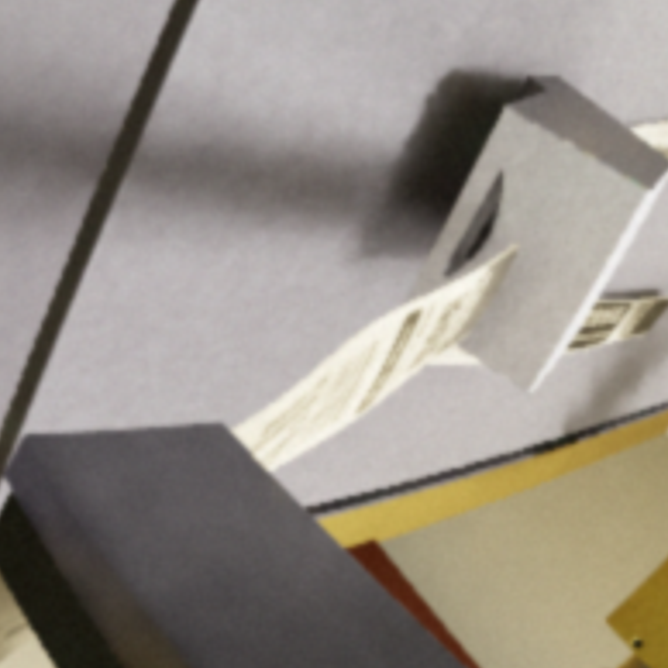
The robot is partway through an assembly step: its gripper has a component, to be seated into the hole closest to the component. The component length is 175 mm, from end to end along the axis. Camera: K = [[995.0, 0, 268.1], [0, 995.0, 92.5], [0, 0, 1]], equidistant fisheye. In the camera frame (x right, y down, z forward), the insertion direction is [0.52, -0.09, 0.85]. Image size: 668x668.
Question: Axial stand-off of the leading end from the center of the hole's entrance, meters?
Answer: 0.0079 m
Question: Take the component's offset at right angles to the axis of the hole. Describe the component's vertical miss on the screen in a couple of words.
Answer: Too far down
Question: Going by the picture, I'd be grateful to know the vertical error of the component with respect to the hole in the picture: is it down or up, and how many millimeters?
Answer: Down, 12.2 mm
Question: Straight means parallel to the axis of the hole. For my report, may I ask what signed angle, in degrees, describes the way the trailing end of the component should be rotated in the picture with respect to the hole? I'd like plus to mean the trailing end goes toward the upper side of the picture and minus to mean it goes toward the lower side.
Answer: -5°
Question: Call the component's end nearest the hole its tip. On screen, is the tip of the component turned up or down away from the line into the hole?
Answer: down
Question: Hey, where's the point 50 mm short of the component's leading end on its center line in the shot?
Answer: x=426, y=342
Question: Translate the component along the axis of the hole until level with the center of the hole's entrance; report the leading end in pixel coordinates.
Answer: x=506, y=281
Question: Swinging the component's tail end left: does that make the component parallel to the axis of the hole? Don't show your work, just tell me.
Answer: yes
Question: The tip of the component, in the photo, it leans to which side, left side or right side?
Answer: left
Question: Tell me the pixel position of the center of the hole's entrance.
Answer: x=480, y=229
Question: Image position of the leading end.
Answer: x=495, y=290
